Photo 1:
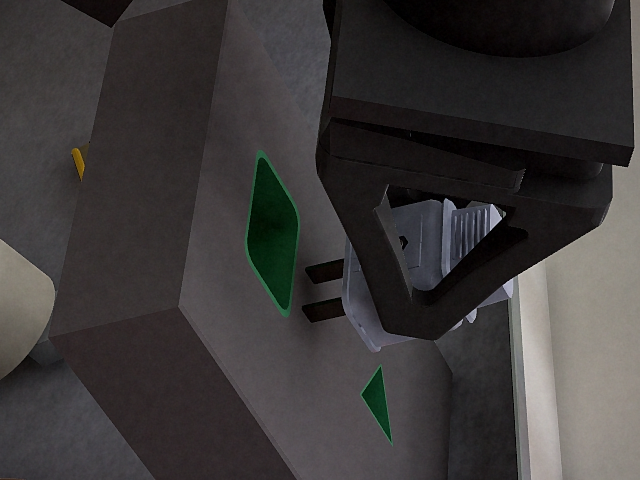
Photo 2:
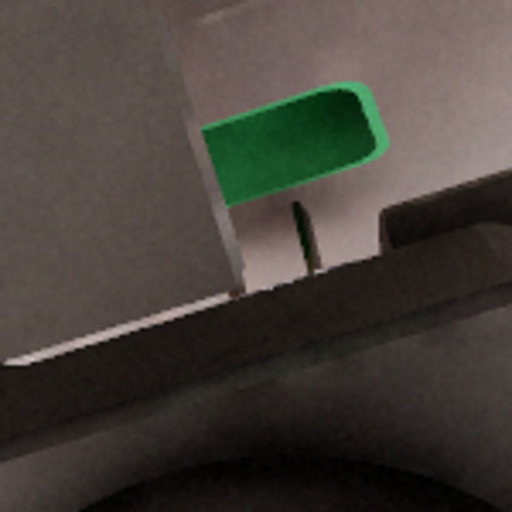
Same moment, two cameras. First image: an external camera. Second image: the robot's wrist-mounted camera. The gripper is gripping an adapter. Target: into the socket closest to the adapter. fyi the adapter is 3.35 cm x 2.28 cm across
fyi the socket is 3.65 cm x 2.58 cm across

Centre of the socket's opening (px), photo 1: x=273, y=233
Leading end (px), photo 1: x=307, y=295
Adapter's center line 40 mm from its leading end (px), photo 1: x=449, y=262
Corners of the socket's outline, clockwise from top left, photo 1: x=259, y=149, x=299, y=215, x=287, y=317, x=245, y=251
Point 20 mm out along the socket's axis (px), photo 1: x=344, y=215
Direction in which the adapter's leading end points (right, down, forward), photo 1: [-0.91, 0.22, 0.35]
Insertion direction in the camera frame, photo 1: [-0.92, 0.22, 0.34]
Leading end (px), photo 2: x=261, y=220
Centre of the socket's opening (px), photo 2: x=248, y=159
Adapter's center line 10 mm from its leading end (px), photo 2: x=275, y=277
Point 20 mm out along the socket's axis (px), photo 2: x=280, y=285
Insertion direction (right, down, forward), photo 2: [-0.24, -0.85, 0.47]
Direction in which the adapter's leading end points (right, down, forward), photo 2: [-0.23, -0.85, 0.47]
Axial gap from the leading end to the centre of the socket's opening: 0.0007 m
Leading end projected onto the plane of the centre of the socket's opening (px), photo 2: x=260, y=216
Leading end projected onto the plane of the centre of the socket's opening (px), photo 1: x=305, y=295

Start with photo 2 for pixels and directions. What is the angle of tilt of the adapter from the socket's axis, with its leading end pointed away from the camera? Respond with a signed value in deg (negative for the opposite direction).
0

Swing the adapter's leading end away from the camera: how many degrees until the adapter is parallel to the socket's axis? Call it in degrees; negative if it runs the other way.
0

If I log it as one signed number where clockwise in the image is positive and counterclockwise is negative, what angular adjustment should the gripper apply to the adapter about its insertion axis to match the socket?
3°

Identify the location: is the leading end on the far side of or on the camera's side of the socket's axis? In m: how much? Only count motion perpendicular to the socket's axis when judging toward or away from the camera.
Far side, 0.0215 m

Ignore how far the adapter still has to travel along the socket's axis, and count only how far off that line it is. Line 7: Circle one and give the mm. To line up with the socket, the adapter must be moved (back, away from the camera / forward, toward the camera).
Forward, toward the camera, 21.5 mm

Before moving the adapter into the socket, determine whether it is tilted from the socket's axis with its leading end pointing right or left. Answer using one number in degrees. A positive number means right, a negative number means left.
1
